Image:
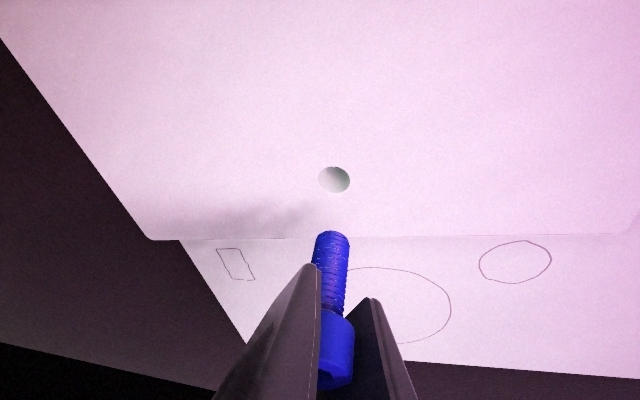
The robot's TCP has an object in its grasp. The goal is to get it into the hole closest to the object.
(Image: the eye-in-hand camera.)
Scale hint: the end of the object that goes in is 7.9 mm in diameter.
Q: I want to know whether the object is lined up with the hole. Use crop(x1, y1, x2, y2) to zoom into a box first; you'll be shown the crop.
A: crop(230, 120, 460, 350)
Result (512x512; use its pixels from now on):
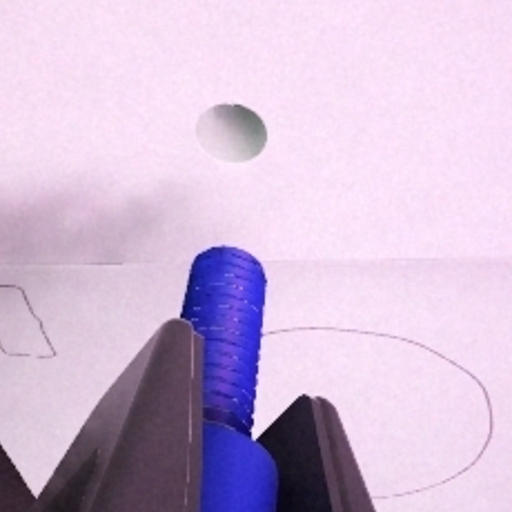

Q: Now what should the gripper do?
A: Shift the object 2.6 mm left and 2.8 mm toward the camera. Then guide it straight in.
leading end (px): (228, 273)
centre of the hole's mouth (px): (230, 134)
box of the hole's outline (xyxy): [196, 104, 266, 163]
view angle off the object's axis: 48 degrees
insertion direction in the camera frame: [0.15, -0.61, 0.78]
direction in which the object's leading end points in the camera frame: [0.15, -0.63, 0.77]
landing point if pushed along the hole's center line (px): (248, 156)
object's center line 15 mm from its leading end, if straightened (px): (207, 402)
